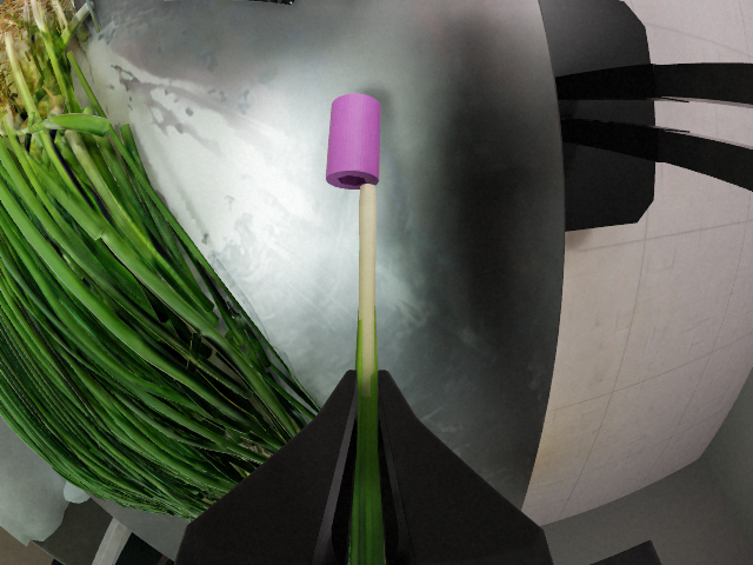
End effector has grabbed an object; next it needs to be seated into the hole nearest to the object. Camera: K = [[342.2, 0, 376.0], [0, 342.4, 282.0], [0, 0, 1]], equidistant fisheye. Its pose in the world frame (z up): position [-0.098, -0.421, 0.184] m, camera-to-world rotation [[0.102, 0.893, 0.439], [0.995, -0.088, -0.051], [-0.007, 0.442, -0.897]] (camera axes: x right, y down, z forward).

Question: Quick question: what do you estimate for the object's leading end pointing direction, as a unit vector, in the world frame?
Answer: [-0.77, 0.07, -0.63]
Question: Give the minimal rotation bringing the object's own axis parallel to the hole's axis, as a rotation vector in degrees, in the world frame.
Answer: [2, 8, -1]
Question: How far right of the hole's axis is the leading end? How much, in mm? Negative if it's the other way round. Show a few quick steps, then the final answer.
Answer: Leading end at (368, 184), hole at (352, 180)
Gap along the axis ≈ 5.2 mm
Pushed straight in, it lands at (368, 171)
Its miss has a component of 15.9 px right
Scale that way ≈ 2.53 px/mm
Offset = 15.9 / 2.53 = 6.3 mm
Answer: 6.3
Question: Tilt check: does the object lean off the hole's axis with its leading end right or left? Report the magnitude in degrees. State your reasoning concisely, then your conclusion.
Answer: Leading end at (368, 184)
50 mm back along its center line: (367, 317)
If it were straight, that would be at (364, 318)
The difference has a component of 2.3 px right
At about 2.89 px/mm, that's 2.3 / 2.89 = 0.8 mm
Its back end leans asin(0.8 / 50) = 1° that way, so its leading end points left
Answer: 1 deg left
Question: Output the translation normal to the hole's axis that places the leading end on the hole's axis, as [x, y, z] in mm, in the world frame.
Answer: [4.1, -7.4, -8.5]
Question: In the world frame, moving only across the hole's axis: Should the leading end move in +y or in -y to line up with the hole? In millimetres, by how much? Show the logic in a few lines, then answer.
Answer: Move right ≈ -6.3 mm, along [0.15, 0.99, -0.05]
Move away from the camera ≈ 10.2 mm, along [0.50, -0.12, -0.86]
y: -6.3 × 0.99 + 10.2 × -0.12 = -7.5 mm
Answer: 7.5 mm -y
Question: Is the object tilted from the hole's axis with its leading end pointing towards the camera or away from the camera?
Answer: away
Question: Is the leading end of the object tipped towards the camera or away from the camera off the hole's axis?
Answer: away
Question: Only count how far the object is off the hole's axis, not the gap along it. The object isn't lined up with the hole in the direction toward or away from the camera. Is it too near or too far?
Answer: Too near
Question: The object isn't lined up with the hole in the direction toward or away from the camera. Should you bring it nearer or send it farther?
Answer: Farther
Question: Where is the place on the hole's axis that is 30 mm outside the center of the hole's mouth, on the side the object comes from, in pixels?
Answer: (349, 252)
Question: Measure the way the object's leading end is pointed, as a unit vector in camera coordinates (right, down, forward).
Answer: [0.00, -0.98, 0.22]
